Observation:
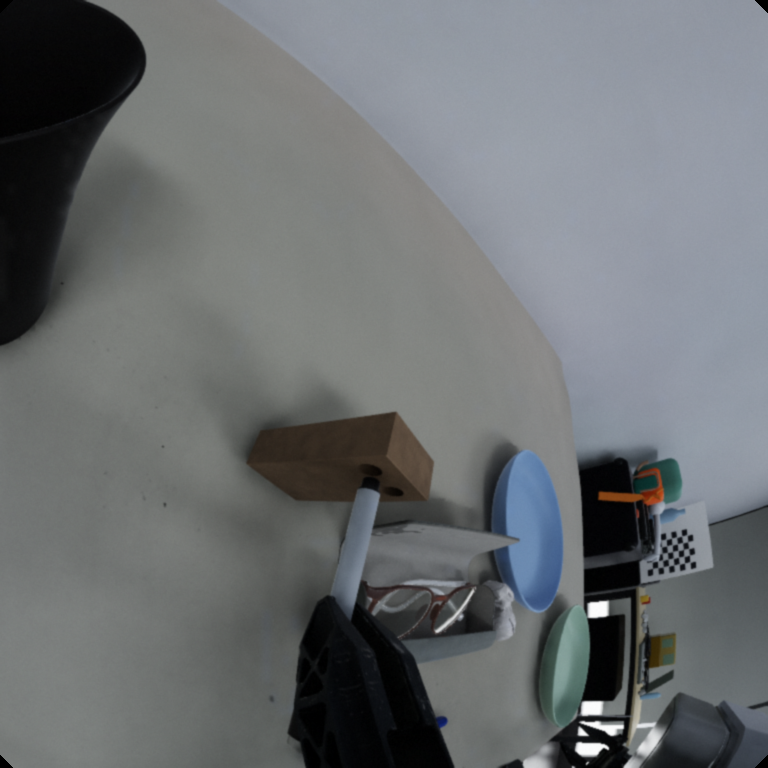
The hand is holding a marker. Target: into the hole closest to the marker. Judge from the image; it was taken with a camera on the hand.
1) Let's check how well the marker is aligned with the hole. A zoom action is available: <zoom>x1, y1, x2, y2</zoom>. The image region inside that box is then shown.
<zoom>310, 420, 450, 560</zoom>
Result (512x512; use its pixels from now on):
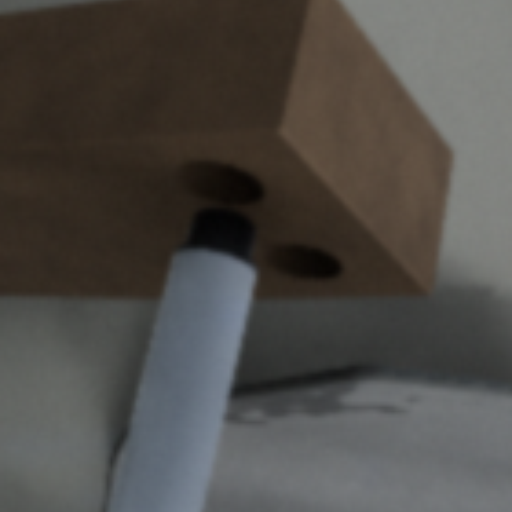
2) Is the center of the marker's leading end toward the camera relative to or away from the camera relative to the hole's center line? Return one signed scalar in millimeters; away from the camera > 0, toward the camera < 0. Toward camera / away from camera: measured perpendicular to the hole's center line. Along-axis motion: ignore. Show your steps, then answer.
Leading end at (225, 219), hole at (219, 183)
Gap along the axis ≈ 3.1 mm
Pushed straight in, it lands at (231, 195)
Its miss has a component of 8.8 px away from the camera
Scale that way ≈ 3.78 px/mm
Offset = 8.8 / 3.78 = 2.3 mm
So: 2.3
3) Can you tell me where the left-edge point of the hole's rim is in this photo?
(174, 172)
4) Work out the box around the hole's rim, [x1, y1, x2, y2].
[174, 160, 264, 204]
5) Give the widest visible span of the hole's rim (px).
92 px
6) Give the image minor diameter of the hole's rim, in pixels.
39 px
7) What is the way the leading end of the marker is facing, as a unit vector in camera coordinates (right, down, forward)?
[0.20, -0.77, 0.61]
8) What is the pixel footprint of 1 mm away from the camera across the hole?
3.8
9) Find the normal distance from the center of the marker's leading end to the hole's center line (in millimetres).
2.9 mm
